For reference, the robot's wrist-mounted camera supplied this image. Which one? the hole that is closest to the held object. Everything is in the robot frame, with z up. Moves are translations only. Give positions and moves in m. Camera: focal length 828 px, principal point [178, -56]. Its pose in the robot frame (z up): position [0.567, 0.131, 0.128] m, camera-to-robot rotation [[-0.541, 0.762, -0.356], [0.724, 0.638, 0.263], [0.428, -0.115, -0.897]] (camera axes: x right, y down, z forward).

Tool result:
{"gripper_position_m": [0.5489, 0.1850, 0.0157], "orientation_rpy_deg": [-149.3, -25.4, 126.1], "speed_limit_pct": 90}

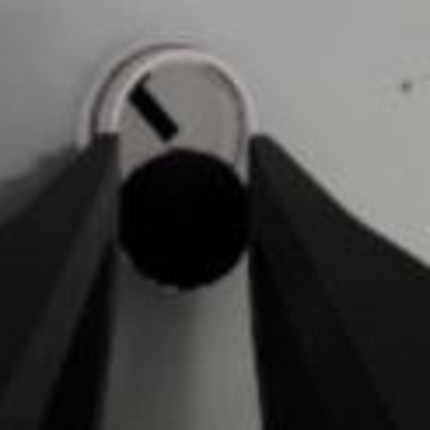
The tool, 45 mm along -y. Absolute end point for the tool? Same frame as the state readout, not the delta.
[0.5489, 0.1400, 0.0157]
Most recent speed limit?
90%
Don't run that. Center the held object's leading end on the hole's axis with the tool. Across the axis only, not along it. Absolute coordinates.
[0.5382, 0.1802, 0.0157]
